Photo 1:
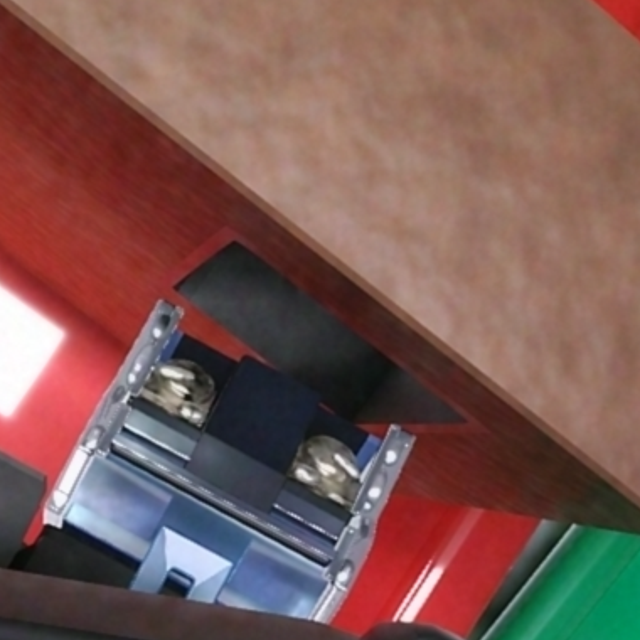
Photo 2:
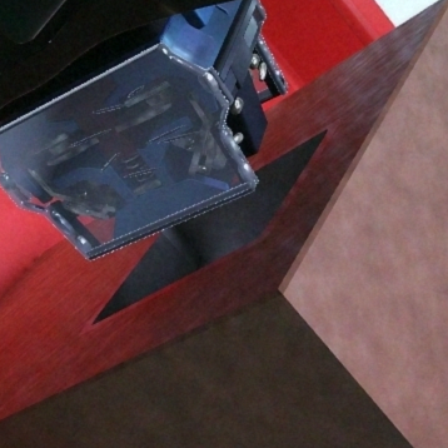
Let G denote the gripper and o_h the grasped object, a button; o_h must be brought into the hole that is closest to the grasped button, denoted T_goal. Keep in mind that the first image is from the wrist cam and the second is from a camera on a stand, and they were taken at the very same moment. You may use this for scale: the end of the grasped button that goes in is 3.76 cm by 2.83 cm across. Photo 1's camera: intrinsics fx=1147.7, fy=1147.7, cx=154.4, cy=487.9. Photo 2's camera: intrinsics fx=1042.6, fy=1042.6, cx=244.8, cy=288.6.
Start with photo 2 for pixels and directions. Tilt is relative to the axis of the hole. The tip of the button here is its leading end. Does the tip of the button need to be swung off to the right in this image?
Yes.
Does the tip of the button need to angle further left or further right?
Further right
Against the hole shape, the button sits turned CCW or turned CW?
CCW
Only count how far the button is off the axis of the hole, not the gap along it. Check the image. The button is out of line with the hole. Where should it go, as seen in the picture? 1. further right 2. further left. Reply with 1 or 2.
2
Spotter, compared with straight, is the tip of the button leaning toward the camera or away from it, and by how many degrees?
Away from the camera, 11°
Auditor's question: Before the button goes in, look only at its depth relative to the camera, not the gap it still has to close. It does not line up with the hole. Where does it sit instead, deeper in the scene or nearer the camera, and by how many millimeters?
Nearer the camera, 2.0 mm
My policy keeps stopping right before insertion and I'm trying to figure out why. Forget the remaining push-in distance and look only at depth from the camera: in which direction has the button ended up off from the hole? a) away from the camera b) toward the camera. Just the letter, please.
b
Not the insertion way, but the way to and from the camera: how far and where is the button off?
2.0 mm too close to the camera
